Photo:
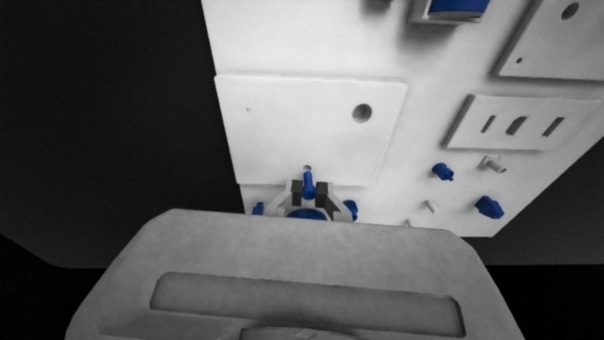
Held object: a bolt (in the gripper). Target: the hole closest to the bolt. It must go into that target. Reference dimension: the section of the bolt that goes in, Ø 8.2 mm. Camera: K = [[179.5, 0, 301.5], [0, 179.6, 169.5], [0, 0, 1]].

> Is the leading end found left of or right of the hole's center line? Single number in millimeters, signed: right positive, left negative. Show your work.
Leading end at [307, 174], hole at [306, 168]
Gap along the axis ≈ 9.3 mm
Pushed straight in, it lands at [307, 169]
Its miss has a component of 0.4 px right
Scale that way ≈ 0.97 px/mm
Offset = 0.4 / 0.97 = 0.4 mm
=> 0.4
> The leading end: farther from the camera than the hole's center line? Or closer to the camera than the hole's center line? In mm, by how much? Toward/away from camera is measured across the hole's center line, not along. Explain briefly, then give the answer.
Leading end at [307, 174], hole at [306, 168]
Gap along the axis ≈ 9.3 mm
Pushed straight in, it lands at [307, 169]
Its miss has a component of 0.2 px farther from the camera
Scale that way ≈ 0.79 px/mm
Offset = 0.2 / 0.79 = 0.3 mm
=> 0.3 mm farther
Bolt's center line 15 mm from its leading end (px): [308, 185]
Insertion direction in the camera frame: [-0.02, -0.58, 0.81]
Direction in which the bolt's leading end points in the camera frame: [-0.02, -0.64, 0.77]
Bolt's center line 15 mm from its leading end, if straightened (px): [308, 184]
